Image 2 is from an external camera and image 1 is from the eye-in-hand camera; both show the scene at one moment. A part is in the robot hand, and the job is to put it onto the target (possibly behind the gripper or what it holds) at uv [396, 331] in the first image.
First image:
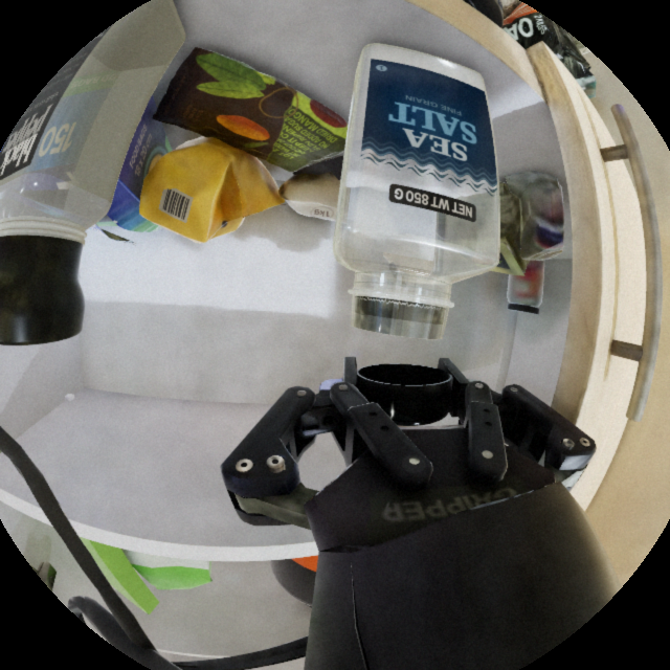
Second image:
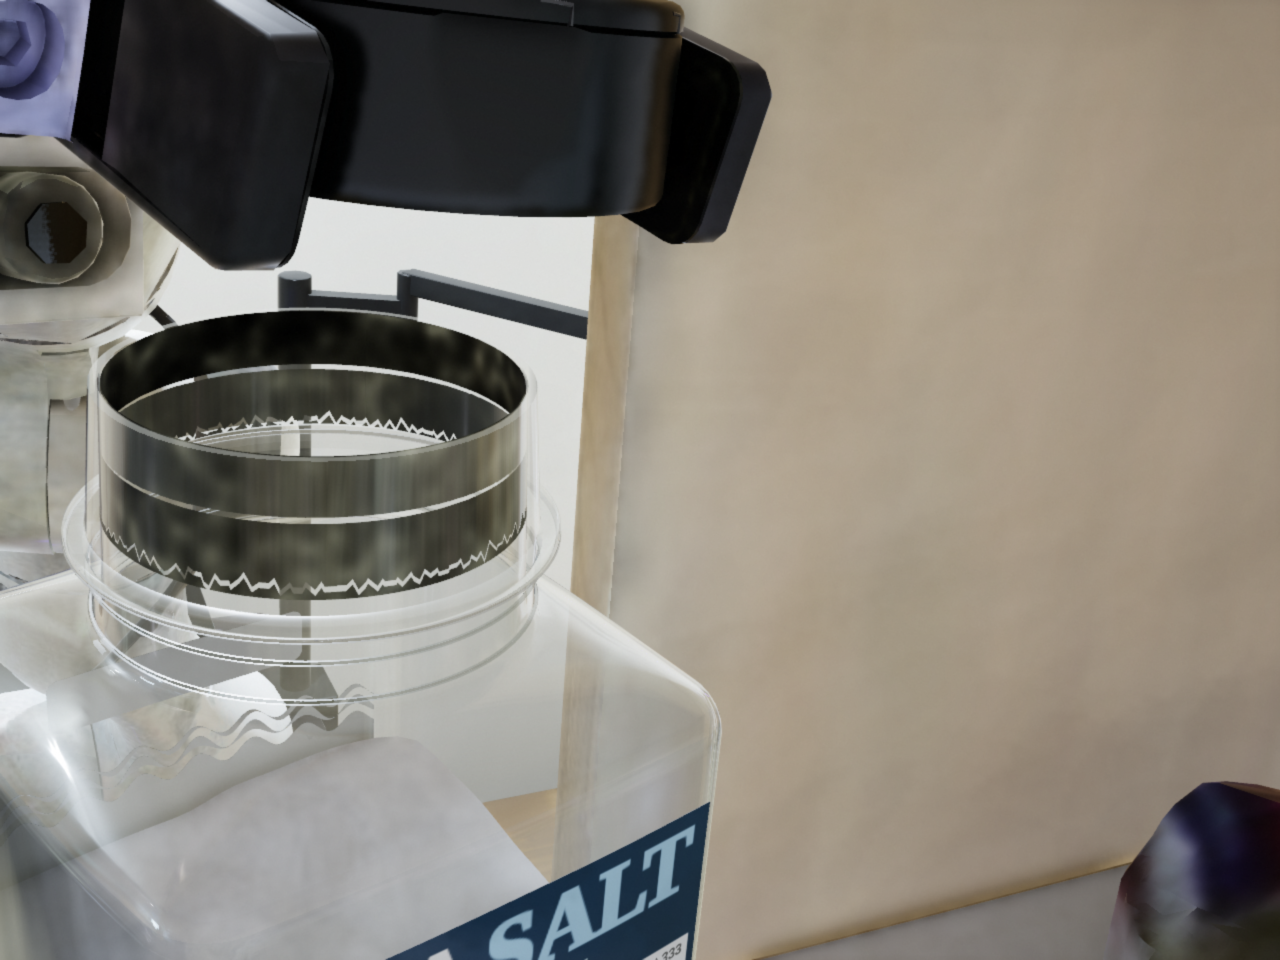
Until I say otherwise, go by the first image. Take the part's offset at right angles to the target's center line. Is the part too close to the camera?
No.

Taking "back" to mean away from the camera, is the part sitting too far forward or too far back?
too far back

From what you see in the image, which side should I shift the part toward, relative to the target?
The left

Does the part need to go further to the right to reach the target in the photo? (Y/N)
N

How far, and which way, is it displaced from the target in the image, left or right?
7.5 mm right

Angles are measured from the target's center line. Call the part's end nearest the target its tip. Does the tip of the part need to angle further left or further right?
Further right

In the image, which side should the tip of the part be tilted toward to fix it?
Right

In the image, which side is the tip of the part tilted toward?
Left
